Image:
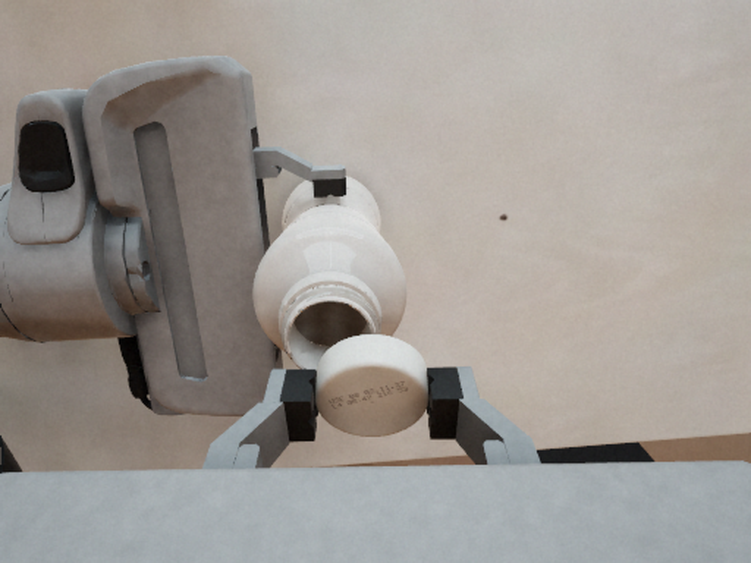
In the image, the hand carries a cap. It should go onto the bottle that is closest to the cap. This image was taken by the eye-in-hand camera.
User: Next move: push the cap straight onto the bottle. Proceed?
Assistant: No. Swing the cap's tail end 4.6° right and 14.7° toward the camera, pivoting on its leading end. Move the cap 14.0 mm left and 9.5 mm toward the camera. Then slide it straight on.
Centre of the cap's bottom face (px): (372, 374)
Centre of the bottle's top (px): (330, 340)
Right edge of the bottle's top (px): (376, 336)
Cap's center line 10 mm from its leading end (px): (372, 396)
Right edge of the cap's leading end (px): (427, 373)
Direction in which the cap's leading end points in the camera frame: [-0.01, -0.59, 0.81]
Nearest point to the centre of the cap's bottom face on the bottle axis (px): (330, 353)
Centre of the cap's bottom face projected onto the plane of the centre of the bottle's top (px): (370, 360)
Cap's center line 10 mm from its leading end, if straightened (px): (374, 390)
